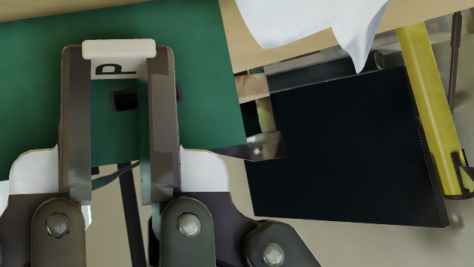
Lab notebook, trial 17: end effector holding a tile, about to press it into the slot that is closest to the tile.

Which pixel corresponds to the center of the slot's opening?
[146, 96]

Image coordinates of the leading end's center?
[114, 71]

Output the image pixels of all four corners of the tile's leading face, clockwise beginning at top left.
[81, 64], [146, 63], [147, 78], [81, 80]

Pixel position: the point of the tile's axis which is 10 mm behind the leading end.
[116, 59]

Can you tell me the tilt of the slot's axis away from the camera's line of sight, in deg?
8

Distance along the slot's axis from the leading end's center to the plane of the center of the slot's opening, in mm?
Unclear from nearly end-on: probably 3 to 19 mm. A side view would settle it.

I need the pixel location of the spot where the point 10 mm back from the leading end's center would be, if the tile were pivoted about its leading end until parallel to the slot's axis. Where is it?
[114, 65]

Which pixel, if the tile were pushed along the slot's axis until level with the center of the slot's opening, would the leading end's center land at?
[113, 78]

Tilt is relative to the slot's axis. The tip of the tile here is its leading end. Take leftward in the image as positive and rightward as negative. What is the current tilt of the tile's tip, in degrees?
3°

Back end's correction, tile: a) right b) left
b

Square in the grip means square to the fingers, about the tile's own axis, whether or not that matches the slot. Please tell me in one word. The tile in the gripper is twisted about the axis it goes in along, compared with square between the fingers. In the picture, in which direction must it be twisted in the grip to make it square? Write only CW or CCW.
CW

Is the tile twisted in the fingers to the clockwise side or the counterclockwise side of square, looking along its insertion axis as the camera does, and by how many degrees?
the counterclockwise side, 2 degrees

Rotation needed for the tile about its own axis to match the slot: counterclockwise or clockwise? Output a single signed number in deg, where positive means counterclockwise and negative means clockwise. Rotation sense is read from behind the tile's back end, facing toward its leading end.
6

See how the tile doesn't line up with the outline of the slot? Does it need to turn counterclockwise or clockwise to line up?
counterclockwise

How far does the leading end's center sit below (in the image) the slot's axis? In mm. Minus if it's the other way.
-6

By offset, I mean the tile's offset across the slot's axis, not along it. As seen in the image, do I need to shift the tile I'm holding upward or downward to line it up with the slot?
downward

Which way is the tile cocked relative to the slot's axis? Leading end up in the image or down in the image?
down

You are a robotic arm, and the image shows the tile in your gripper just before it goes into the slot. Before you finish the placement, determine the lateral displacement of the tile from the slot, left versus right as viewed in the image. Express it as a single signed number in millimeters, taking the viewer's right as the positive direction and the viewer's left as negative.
-10 mm

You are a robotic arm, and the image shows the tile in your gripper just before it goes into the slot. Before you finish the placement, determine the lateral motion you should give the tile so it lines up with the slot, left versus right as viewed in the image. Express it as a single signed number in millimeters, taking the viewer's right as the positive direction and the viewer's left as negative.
+10 mm
